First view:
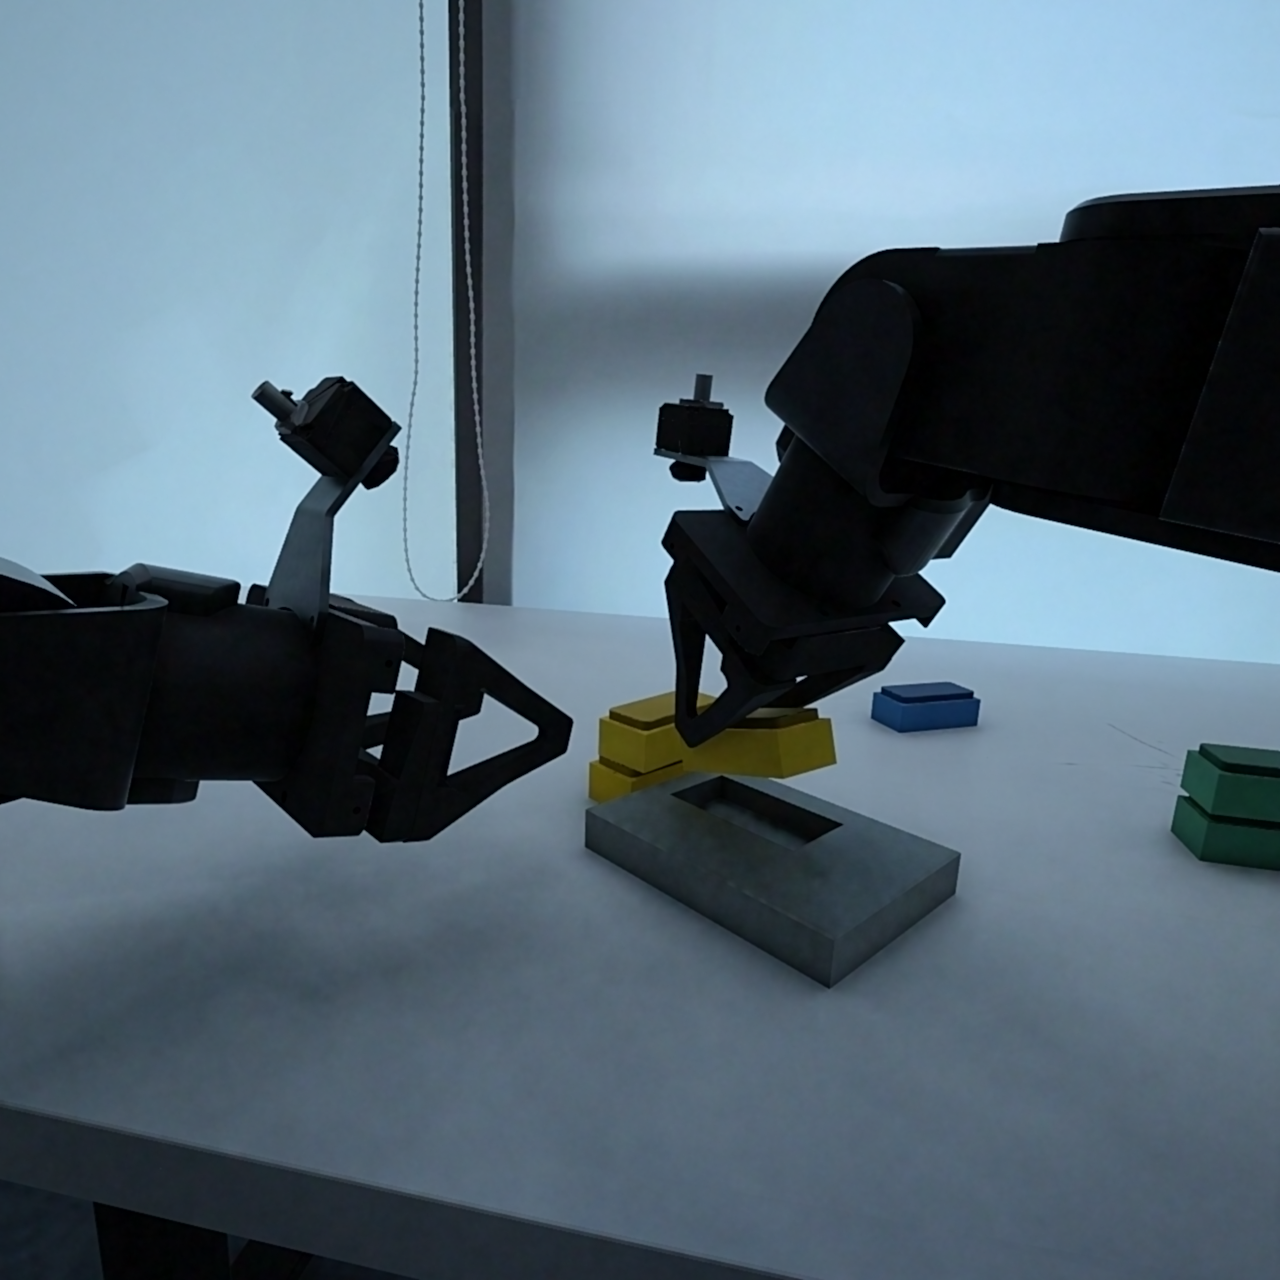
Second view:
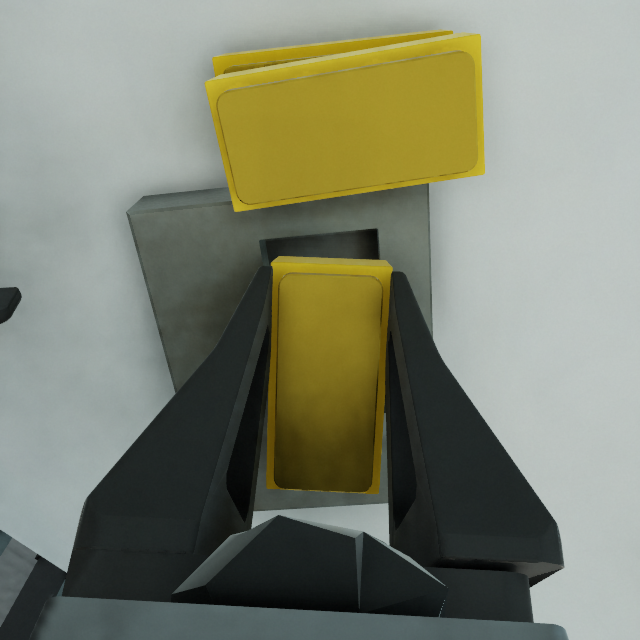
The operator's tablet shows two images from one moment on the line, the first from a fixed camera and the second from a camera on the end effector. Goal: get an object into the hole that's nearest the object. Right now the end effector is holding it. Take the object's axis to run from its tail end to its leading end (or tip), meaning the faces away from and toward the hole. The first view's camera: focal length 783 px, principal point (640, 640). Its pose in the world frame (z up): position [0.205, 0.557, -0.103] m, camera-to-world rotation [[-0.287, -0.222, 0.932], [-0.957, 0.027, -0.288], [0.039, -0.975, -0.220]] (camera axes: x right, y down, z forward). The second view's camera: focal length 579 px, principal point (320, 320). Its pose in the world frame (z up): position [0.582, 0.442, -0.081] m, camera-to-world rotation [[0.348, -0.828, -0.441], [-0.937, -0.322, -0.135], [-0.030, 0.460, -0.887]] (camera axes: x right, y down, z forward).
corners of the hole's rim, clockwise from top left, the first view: (669, 794), (721, 775), (844, 824), (793, 850)
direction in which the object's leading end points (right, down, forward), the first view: [0.13, 0.99, -0.01]
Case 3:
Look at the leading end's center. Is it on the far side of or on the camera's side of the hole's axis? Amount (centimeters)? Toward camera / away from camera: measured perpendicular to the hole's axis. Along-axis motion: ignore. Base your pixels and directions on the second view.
0.01 cm to the far side
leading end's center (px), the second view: (327, 363)
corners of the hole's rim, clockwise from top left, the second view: (258, 239), (378, 228), (390, 412), (289, 419)
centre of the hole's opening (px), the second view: (329, 332)
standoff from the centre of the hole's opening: 1.95 cm
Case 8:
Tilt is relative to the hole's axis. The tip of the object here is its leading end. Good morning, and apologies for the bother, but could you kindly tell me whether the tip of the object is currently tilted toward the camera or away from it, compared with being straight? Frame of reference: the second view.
Away
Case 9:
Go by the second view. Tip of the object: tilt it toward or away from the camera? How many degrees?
Toward, 17°
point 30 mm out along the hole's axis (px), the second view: (328, 382)
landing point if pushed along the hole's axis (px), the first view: (753, 809)
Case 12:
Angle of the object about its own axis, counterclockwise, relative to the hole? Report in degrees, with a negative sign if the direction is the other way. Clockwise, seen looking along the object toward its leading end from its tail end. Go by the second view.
-8
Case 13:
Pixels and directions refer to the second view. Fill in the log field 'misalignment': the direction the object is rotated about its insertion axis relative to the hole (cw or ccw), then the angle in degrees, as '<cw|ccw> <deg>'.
cw 8
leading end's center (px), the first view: (756, 767)
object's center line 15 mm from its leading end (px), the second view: (327, 378)
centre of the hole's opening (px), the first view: (753, 808)
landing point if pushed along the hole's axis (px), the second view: (328, 332)
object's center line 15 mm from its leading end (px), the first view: (752, 733)
